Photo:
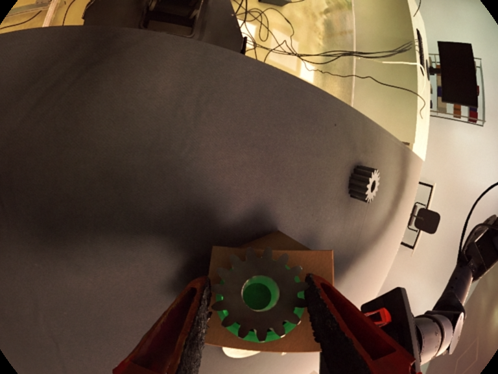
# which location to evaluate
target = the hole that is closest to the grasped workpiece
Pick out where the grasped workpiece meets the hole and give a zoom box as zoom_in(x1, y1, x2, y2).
zoom_in(180, 230, 320, 370)
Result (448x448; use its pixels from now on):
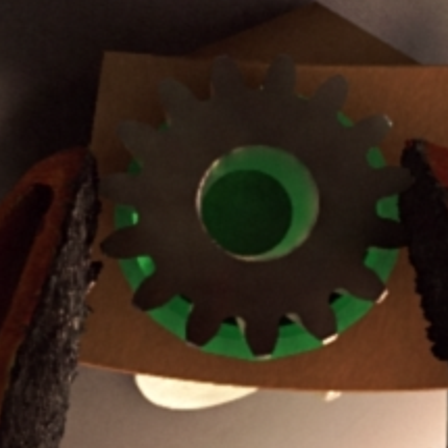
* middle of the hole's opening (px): [256, 224]
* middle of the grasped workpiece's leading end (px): [246, 212]
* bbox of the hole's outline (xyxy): [133, 107, 380, 342]
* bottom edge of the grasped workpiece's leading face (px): [247, 335]
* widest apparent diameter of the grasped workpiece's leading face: 253 px
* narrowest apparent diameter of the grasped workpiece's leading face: 240 px
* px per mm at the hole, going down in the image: 5.4
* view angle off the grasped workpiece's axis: 5 deg
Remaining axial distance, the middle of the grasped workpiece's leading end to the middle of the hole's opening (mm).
Unclear from nearly end-on: roughly 1 to 14 mm. A side view would settle it.
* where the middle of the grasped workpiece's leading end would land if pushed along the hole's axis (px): [249, 213]
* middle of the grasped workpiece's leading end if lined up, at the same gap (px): [253, 224]
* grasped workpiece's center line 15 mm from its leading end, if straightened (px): [238, 211]
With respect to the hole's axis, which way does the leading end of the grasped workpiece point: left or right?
left
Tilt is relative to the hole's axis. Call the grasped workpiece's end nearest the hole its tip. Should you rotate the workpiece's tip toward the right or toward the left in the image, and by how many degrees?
Toward the right, 8°
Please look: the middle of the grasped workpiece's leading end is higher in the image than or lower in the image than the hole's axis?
higher
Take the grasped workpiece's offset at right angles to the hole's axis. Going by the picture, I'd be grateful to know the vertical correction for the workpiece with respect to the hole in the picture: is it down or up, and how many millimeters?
Down, 2.0 mm
